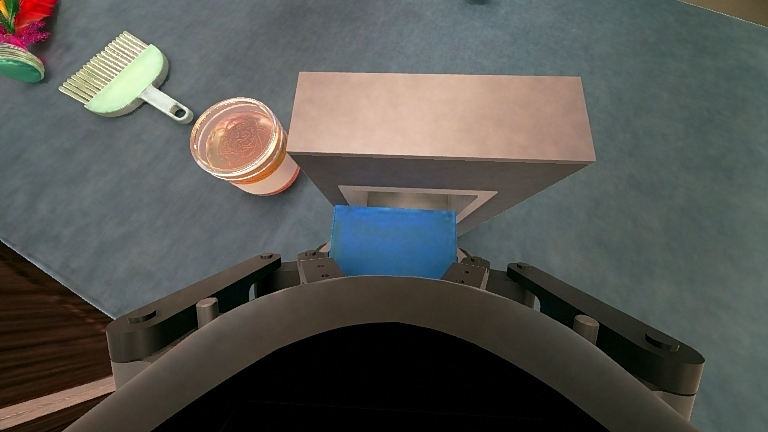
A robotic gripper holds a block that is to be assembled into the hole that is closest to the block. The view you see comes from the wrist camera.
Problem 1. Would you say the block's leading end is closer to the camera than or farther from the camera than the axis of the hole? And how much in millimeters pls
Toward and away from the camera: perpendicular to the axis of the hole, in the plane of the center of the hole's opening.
Unclear from this view: somewhere between 10.0 mm closer and 1.0 mm farther. A closer look or another angle would help.
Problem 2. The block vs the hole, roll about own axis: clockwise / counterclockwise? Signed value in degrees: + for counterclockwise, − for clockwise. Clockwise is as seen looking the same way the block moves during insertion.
-1
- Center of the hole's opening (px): [410, 209]
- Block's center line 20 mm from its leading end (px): [392, 253]
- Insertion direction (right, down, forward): [0.05, -0.97, 0.24]
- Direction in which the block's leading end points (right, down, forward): [0.06, -0.96, 0.26]
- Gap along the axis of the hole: 9.9 mm
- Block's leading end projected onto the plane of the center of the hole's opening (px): [394, 207]
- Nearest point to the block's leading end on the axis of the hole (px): [410, 224]
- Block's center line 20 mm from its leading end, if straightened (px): [392, 253]
